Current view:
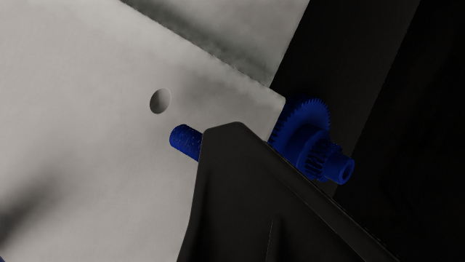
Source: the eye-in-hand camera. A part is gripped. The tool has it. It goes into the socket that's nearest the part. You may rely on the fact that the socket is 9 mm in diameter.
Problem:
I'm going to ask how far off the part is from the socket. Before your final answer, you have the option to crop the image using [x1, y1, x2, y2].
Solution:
[80, 70, 200, 190]
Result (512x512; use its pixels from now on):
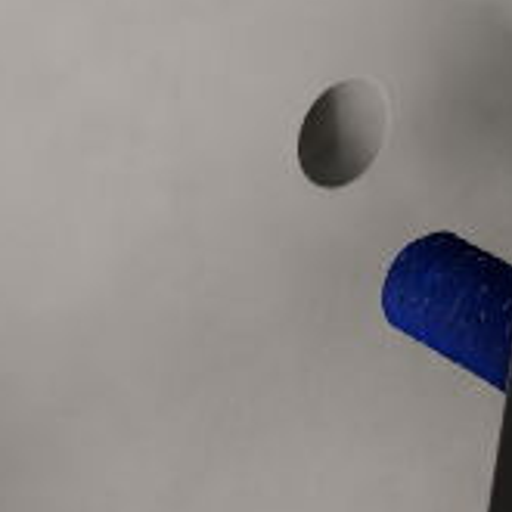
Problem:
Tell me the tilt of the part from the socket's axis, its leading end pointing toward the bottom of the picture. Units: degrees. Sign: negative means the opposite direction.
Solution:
0
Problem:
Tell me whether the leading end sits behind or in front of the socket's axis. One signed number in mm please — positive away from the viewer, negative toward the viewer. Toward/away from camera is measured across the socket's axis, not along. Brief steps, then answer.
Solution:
Leading end at (422,279), socket at (345,134)
Gap along the axis ≈ 17.5 mm
Pushed straight in, it lands at (274,195)
Its miss has a component of 32.2 px toward the viewer
Scale that way ≈ 9.14 px/mm
Offset = 32.2 / 9.14 = 3.5 mm
Final answer: -3.5
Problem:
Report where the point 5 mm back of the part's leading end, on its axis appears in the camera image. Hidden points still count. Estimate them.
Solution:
(468,305)
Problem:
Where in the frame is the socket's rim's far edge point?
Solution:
(379,153)
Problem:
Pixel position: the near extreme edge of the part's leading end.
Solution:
(388,262)
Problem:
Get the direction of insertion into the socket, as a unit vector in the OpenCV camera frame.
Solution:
[-0.73, -0.37, 0.58]
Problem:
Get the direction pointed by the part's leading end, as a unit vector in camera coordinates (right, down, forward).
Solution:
[-0.72, -0.37, 0.58]
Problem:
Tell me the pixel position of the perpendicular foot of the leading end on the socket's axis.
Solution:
(494,212)
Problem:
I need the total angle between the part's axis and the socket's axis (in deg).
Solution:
0°
